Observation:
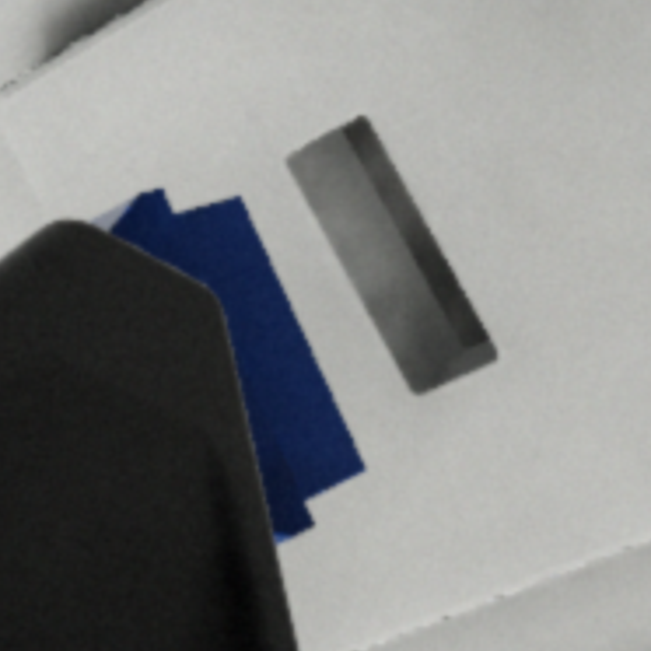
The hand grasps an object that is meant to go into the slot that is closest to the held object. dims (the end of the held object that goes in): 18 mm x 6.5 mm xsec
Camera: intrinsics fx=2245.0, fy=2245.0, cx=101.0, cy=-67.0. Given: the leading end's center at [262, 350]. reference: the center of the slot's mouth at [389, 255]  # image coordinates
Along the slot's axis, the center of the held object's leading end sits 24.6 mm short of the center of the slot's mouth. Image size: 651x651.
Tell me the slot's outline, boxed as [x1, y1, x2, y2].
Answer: [281, 111, 501, 397]

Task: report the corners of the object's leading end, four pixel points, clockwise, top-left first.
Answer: [163, 236], [240, 194], [367, 470], [285, 506]

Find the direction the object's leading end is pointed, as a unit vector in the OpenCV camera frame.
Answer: [0.57, -0.05, 0.82]

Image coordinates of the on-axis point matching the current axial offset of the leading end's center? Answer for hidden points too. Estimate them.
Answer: [237, 367]

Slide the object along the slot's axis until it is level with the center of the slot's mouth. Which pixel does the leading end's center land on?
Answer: [411, 239]

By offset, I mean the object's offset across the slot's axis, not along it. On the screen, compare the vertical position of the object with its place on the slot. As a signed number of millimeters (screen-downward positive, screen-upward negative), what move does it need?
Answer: +1.5 mm

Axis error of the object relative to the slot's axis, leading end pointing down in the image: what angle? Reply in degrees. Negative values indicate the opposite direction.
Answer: 6

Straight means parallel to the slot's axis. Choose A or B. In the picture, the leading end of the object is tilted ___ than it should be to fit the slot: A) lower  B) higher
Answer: A

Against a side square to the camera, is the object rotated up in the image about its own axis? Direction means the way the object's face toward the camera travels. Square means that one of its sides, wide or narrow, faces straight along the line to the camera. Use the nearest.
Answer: yes

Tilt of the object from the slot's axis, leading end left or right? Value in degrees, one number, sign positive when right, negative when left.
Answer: 6

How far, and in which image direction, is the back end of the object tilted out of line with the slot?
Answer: 6° to the left
